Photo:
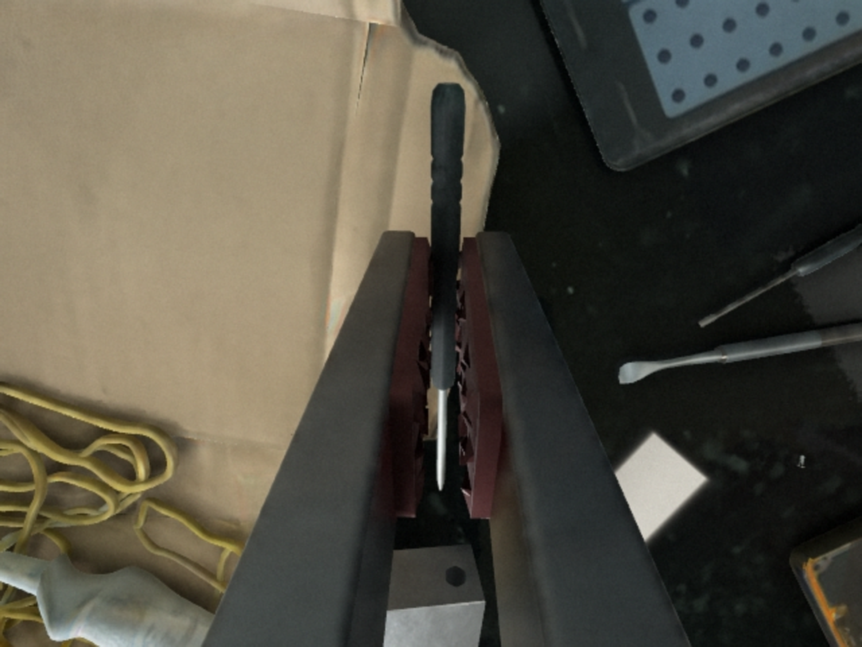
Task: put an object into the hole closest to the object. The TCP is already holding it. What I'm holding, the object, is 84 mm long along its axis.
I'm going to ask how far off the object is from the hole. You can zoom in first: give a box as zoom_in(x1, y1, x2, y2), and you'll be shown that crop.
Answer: zoom_in(220, 327, 540, 647)
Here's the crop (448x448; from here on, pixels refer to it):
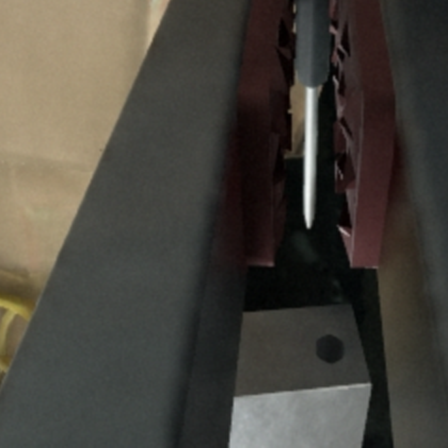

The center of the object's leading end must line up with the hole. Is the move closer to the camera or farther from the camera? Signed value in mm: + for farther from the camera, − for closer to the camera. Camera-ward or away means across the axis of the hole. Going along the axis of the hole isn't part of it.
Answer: -3.6

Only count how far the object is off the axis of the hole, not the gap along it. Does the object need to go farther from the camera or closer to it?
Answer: Closer to the camera, by 3.6 mm.

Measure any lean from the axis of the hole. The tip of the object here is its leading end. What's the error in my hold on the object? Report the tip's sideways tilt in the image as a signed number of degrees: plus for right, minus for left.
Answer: 2.3°

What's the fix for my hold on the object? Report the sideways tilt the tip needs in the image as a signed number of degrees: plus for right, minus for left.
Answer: -2.3°

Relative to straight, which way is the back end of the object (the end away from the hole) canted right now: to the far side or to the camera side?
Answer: Camera side

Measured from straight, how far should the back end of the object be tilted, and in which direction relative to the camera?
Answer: 8.6°, away from the camera
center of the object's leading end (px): (309, 225)
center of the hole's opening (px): (329, 348)
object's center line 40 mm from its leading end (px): (312, 34)
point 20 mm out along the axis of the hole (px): (339, 268)
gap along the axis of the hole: 24.8 mm
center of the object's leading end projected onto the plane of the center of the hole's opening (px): (300, 325)
